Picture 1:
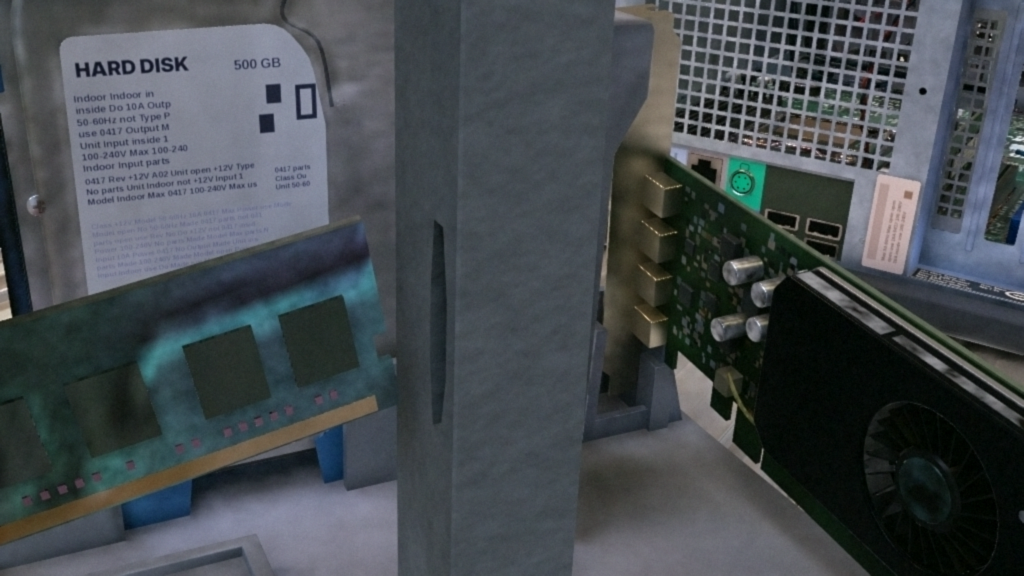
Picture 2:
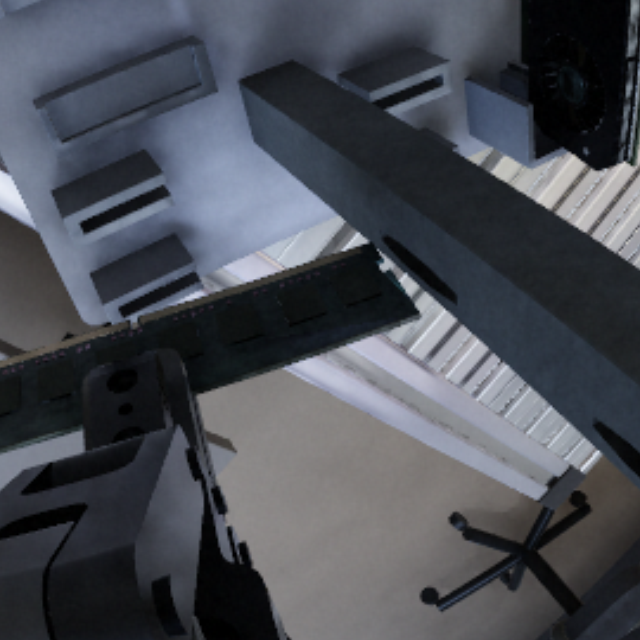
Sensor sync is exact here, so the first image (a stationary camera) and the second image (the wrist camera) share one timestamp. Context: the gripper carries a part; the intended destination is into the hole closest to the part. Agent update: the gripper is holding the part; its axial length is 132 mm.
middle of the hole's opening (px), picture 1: (438, 331)
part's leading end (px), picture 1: (381, 313)
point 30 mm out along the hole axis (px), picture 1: (229, 367)
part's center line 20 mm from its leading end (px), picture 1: (244, 357)
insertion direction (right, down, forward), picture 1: [0.90, -0.14, 0.41]
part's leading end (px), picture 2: (395, 277)
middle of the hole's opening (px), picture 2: (416, 265)
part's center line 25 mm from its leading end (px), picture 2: (293, 310)
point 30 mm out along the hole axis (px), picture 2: (307, 319)
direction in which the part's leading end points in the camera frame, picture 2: [0.95, -0.31, 0.09]
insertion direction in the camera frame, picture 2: [0.88, -0.42, 0.22]
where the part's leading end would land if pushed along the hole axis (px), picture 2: (422, 263)
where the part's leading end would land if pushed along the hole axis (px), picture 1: (431, 305)
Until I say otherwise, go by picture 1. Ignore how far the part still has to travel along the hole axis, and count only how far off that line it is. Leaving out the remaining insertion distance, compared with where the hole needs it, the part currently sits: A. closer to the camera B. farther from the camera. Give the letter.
B
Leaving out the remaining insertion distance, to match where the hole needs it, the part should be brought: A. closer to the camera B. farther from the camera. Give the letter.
A
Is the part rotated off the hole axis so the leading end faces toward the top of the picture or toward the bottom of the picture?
up
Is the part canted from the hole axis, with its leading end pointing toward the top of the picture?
yes
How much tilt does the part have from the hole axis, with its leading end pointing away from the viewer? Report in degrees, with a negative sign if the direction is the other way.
-6
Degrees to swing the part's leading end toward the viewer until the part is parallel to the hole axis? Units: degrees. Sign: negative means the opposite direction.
-6
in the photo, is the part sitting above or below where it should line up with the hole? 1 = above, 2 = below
1
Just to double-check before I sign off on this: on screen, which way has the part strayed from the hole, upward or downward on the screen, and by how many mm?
Upward, 4.0 mm
